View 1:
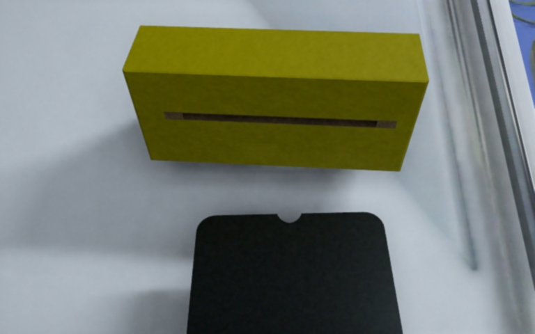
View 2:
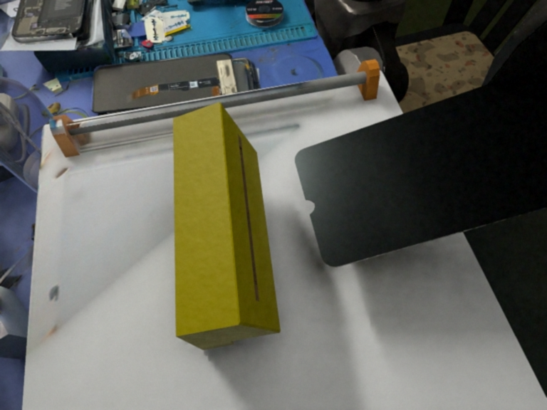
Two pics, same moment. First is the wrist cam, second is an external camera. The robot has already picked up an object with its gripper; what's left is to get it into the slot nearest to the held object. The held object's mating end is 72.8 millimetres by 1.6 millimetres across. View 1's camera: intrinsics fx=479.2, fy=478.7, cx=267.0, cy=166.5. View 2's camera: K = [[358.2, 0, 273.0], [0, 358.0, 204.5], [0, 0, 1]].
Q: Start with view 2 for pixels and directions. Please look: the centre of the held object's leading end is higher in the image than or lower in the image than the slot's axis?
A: lower
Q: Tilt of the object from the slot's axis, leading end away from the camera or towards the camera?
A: towards
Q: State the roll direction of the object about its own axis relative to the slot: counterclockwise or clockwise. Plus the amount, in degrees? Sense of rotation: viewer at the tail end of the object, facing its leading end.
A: 1 degree counterclockwise
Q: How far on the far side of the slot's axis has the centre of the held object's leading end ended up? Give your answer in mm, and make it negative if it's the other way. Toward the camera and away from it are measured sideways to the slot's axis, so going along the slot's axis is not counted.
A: 27.5
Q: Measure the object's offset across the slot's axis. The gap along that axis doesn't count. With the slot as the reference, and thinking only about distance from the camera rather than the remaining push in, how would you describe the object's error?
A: Further from the camera than the target
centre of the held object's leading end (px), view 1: [289, 214]
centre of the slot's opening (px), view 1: [278, 120]
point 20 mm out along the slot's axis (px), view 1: [275, 159]
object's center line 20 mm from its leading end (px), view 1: [291, 260]
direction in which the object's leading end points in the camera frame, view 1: [-0.01, -0.80, 0.60]
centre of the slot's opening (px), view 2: [247, 209]
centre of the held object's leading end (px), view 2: [307, 207]
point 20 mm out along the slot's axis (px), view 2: [285, 199]
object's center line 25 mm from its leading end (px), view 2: [351, 193]
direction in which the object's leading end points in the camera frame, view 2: [-0.94, 0.31, 0.17]
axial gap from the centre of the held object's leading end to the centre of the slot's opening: 24.8 mm
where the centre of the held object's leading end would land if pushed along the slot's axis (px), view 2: [265, 218]
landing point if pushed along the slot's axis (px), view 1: [291, 166]
